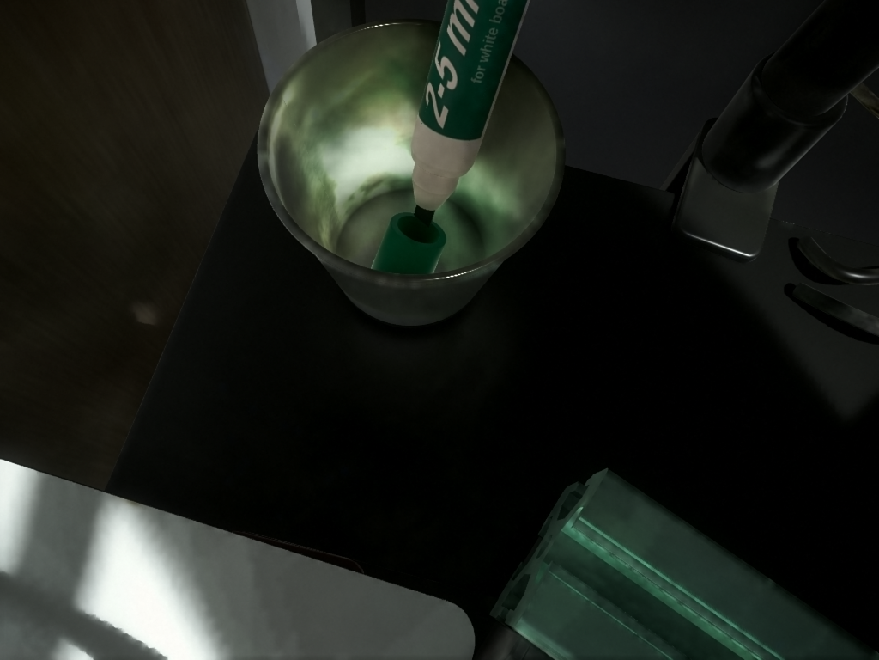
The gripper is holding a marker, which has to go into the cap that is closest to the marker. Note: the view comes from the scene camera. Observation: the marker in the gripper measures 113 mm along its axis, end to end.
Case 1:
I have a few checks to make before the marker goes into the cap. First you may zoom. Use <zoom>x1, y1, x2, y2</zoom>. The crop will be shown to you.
<zoom>360, 110, 500, 250</zoom>
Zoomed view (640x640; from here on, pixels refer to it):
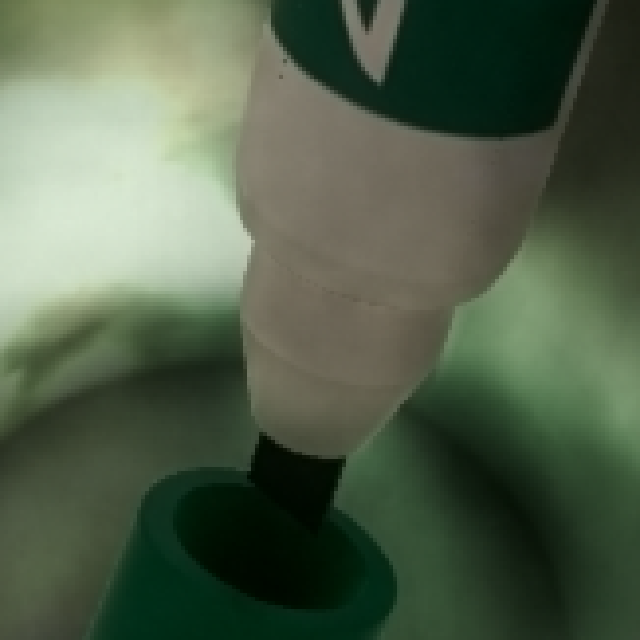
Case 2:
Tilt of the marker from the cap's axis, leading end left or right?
Right
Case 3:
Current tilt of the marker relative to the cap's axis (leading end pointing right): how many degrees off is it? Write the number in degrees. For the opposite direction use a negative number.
4
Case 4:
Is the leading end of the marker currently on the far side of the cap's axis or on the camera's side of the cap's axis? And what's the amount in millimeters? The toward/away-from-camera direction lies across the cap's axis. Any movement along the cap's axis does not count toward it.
Far side, 1.9 mm
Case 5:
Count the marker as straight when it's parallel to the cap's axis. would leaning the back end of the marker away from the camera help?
yes
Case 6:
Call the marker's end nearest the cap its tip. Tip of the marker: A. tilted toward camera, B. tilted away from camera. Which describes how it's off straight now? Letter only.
B
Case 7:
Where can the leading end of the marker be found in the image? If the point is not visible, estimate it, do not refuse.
[293, 514]
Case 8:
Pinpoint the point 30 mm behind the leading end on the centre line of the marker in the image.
[430, 68]
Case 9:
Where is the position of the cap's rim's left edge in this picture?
[174, 505]
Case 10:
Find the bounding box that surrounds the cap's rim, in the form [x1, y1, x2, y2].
[172, 483, 367, 610]
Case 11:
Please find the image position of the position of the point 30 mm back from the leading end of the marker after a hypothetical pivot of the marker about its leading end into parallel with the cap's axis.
[477, 64]
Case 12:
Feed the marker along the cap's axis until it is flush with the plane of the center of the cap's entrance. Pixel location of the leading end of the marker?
[285, 534]
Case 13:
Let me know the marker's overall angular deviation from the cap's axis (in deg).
7 degrees
